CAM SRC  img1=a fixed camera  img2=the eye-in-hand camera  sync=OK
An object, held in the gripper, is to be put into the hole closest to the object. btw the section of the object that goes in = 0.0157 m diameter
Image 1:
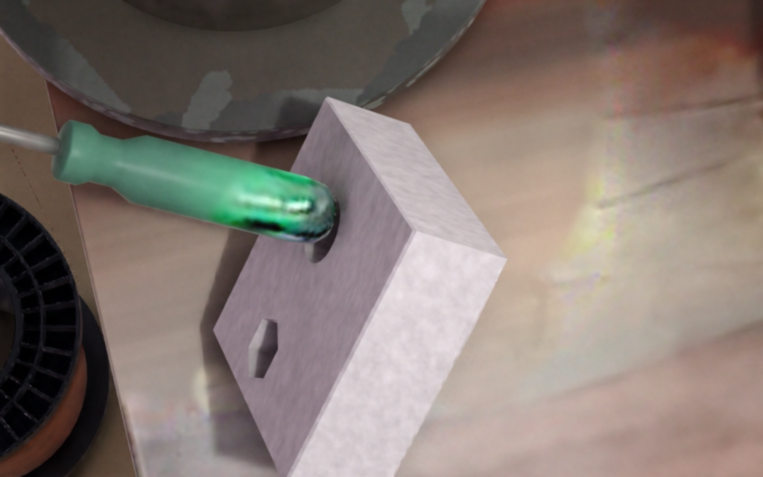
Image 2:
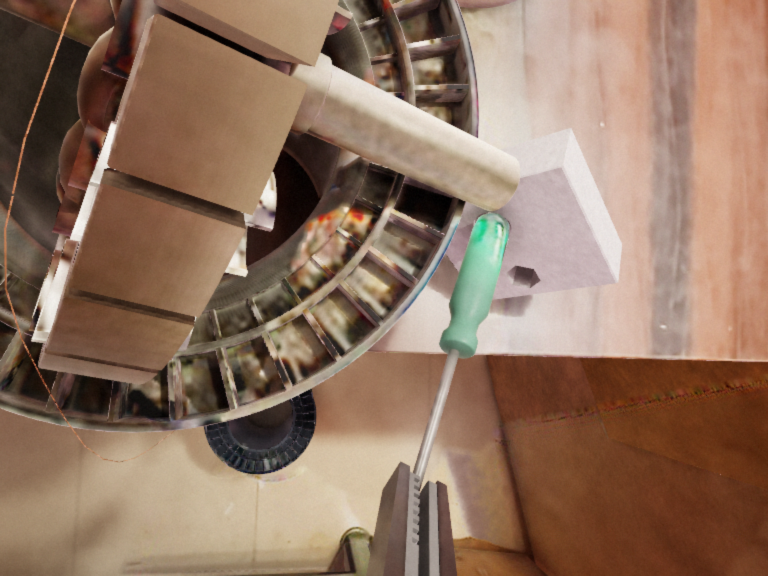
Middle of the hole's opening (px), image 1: x=322, y=228
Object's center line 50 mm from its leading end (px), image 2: x=466, y=315
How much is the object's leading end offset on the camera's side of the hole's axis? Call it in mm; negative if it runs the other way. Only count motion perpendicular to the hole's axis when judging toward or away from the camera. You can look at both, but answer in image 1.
5.3
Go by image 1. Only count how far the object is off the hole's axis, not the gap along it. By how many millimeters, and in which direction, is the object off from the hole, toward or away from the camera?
5.3 mm toward the camera
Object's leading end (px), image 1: x=327, y=216
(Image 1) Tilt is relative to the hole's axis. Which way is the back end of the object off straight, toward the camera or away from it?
Away from the camera, by 3.8°.
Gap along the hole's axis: 2.1 mm
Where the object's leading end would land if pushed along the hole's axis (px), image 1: x=335, y=219
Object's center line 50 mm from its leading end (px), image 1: x=126, y=166
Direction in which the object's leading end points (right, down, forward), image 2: [0.31, -0.80, 0.51]
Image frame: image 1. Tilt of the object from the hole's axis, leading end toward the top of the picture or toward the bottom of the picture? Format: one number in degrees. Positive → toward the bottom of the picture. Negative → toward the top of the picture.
-2.7
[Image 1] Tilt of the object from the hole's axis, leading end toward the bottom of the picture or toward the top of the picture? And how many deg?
Up, 2.7°
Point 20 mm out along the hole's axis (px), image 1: x=247, y=206
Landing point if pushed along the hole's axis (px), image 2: x=495, y=217
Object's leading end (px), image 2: x=494, y=220
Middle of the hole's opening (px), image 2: x=492, y=226
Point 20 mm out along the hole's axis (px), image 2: x=482, y=259
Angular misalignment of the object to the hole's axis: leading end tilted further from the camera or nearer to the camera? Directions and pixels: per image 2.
Nearer
